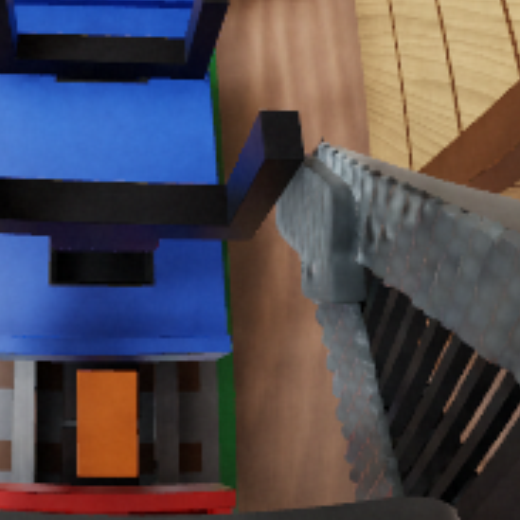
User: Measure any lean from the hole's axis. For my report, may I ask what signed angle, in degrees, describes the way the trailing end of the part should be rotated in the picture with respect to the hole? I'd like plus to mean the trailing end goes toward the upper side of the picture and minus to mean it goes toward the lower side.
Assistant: -4°
